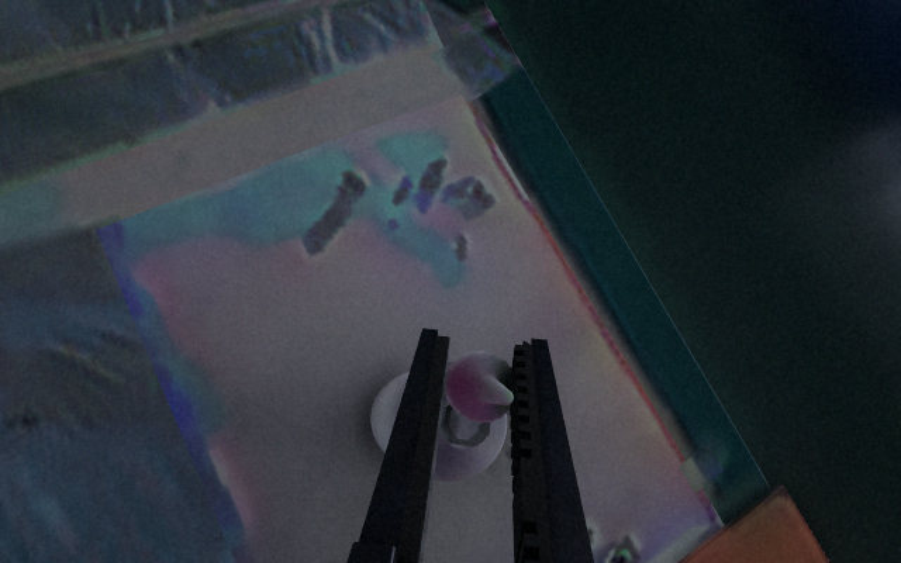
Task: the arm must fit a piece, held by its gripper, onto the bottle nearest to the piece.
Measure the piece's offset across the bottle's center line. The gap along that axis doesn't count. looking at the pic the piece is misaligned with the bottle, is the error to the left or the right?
to the right

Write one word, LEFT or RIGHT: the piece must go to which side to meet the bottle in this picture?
LEFT

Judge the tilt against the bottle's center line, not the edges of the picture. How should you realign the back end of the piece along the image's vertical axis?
Tilt it up

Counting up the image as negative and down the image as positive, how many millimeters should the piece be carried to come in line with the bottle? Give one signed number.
+8.9 mm

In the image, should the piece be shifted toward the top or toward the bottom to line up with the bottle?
Toward the bottom

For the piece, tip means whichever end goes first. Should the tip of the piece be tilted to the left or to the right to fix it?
The tip should be tilted to the left.

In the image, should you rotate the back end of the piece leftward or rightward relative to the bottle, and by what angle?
Rightward, 5°
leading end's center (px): (475, 384)
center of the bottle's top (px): (467, 421)
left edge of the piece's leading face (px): (442, 383)
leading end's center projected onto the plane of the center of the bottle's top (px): (473, 385)
